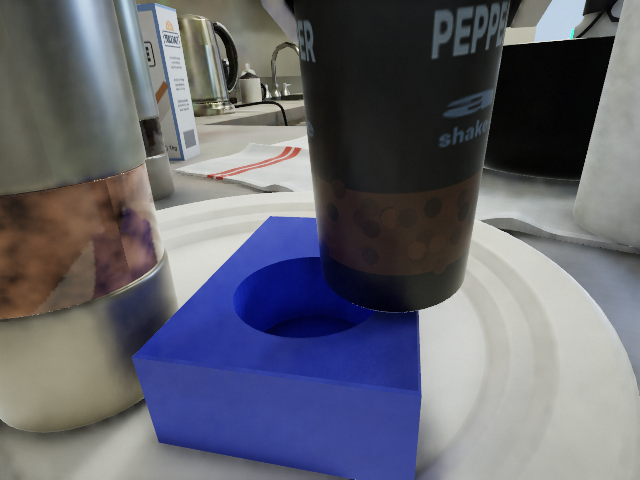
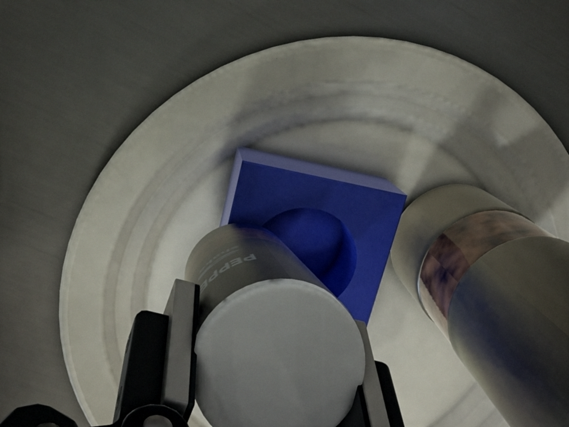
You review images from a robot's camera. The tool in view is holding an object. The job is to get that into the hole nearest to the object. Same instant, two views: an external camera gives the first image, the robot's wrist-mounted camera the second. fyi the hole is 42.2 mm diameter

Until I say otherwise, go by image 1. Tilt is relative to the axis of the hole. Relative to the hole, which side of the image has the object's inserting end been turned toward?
Right

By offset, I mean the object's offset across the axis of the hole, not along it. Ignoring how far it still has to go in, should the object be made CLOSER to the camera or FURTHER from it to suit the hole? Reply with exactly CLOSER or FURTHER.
CLOSER

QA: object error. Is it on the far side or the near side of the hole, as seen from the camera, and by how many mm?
Far side, 4.5 mm

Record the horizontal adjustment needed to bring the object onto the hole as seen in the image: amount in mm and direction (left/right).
23.6 mm left

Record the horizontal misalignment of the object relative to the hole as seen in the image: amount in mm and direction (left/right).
23.6 mm right

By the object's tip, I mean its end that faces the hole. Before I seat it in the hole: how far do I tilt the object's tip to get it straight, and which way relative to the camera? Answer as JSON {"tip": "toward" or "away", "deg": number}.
{"tip": "toward", "deg": 9}

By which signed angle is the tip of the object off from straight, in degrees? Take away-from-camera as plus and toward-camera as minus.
+9°
